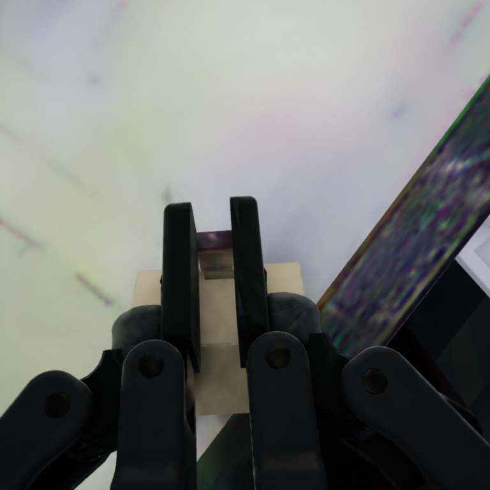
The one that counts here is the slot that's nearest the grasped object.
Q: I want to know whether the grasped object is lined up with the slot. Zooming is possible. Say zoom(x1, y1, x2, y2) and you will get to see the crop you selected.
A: zoom(160, 180, 290, 310)
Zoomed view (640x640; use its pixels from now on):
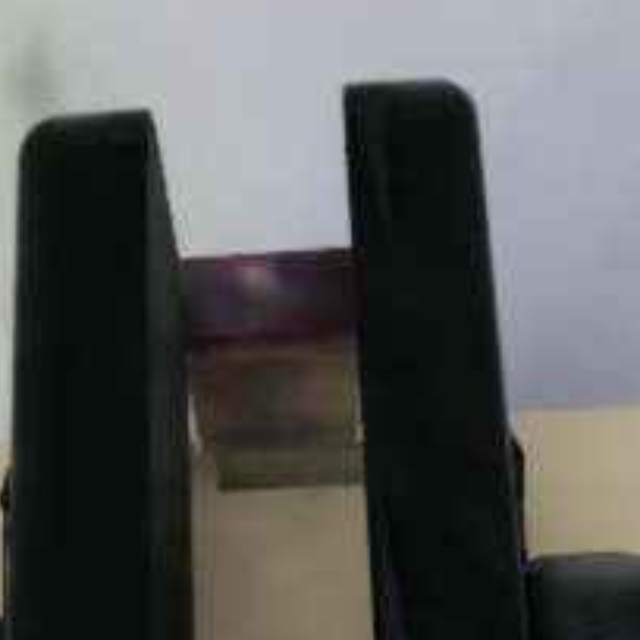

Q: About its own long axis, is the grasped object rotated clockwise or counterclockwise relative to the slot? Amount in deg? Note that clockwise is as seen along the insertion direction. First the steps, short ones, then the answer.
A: Across its leading end, its midline runs from (197, 444) to (359, 432)
Matched to the slot, that would run from (197, 441) to (360, 436)
So it's rolled about 3° counterclockwise
So: 3° counterclockwise

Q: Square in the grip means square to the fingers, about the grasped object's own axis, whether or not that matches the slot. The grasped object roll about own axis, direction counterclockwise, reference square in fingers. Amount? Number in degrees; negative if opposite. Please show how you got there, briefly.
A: Across its leading end, its midline runs from (197, 444) to (359, 432)
Square in the fingers, that would run from (197, 442) to (360, 434)
So it's rolled about 1° counterclockwise
So: 1

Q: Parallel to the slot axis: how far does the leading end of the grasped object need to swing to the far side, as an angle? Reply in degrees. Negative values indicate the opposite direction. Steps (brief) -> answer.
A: If it were straight, the grasped object would be seen about 50° from end-on
It's seen about 25° from end-on
Its back end leans 50 - 25 = 25° to the near side, so its leading end points to the far side
So: -25

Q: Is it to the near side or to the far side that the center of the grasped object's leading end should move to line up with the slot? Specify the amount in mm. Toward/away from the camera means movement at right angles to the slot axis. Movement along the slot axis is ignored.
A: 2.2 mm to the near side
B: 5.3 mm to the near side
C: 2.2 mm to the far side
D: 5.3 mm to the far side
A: A
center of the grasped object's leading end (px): (278, 438)
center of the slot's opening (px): (308, 468)
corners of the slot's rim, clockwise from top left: (215, 454), (401, 444), (403, 482), (214, 492)
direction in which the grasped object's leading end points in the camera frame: [-0.01, 0.47, 0.88]
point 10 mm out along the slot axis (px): (297, 340)

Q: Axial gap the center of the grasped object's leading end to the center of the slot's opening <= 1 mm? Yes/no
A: yes
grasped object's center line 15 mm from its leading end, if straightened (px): (260, 242)
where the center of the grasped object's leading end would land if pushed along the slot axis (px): (279, 448)
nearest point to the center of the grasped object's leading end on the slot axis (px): (307, 458)
